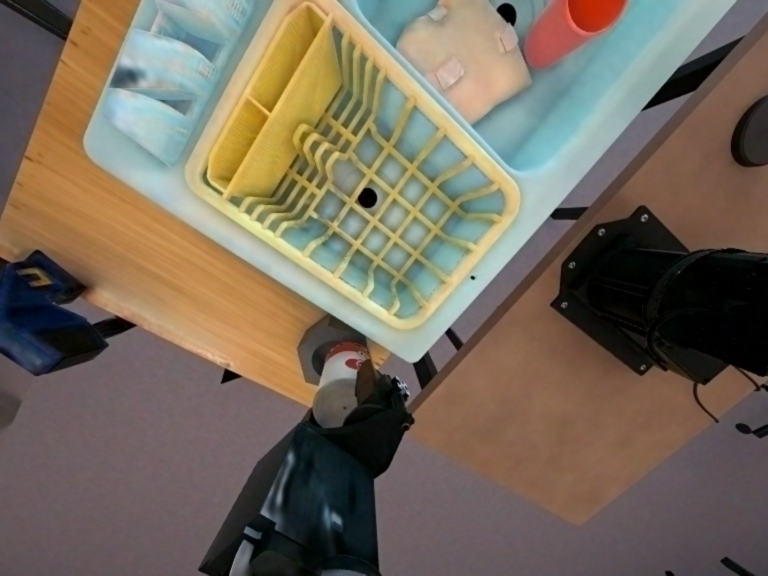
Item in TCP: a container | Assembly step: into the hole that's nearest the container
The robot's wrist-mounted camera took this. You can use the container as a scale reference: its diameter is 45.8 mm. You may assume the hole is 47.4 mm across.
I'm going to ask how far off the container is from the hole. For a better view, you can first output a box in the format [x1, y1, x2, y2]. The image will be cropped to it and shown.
[290, 300, 420, 430]
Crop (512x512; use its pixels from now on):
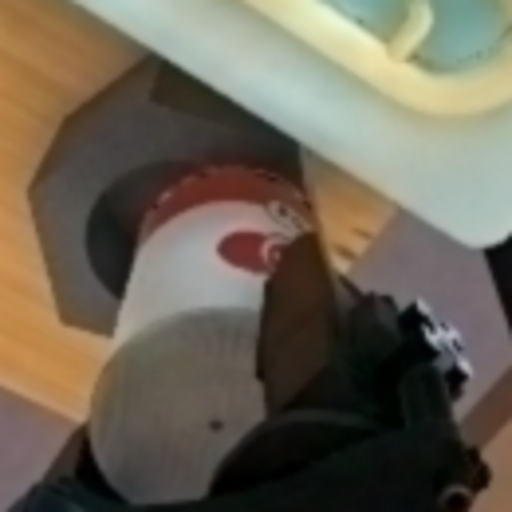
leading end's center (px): (232, 252)
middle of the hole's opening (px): (177, 241)
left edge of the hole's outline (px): (85, 231)
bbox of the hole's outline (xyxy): [85, 160, 268, 317]
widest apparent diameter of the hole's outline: 184 px
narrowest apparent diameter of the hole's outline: 156 px
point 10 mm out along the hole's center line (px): (173, 264)
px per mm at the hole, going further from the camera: 3.3
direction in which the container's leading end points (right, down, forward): [-0.10, -0.22, 0.97]
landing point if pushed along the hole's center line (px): (236, 215)
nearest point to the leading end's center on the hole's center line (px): (170, 279)
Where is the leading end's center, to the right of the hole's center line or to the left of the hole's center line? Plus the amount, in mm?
13.9 mm right
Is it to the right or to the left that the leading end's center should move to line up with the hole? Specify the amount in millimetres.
13.9 mm left
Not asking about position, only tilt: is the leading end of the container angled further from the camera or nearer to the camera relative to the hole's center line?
further
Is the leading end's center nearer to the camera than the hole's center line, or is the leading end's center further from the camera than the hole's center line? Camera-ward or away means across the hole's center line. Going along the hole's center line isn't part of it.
nearer
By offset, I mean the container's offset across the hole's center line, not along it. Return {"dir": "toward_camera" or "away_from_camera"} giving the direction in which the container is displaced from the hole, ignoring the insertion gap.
{"dir": "toward_camera"}
